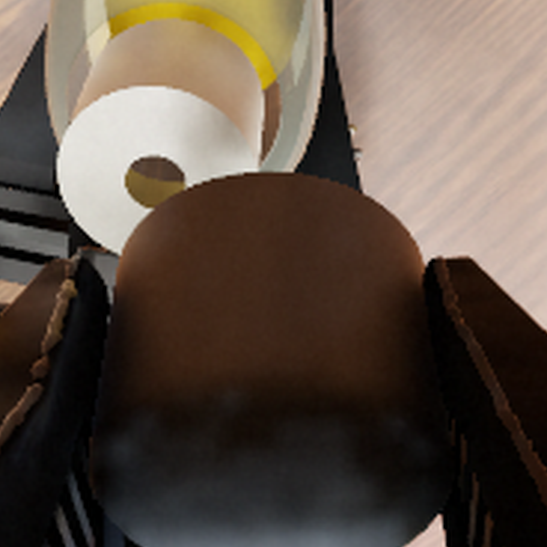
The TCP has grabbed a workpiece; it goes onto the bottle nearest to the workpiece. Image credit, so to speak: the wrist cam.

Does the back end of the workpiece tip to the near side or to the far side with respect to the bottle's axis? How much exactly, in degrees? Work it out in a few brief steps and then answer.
If it were straight, the workpiece would be seen about 35° from end-on
It's seen about 43° from end-on
Its back end leans 43 - 35 = 8° to the far side, so its leading end points to the near side
Answer: 8 degrees to the far side
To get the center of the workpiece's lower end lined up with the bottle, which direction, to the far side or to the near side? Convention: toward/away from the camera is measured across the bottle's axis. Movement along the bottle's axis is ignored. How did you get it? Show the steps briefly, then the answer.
Leading end at [271, 294], bottle at [155, 182]
Gap along the axis ≈ 28.0 mm
Pushed straight on, it lands at [273, 171]
Its miss has a component of 27.4 px to the near side
Scale that way ≈ 6.83 px/mm
Offset = 27.4 / 6.83 = 4.0 mm
Answer: far side
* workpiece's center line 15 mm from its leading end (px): [271, 402]
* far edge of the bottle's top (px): [147, 266]
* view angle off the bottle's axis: 29 degrees
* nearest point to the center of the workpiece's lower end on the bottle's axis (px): [126, 306]
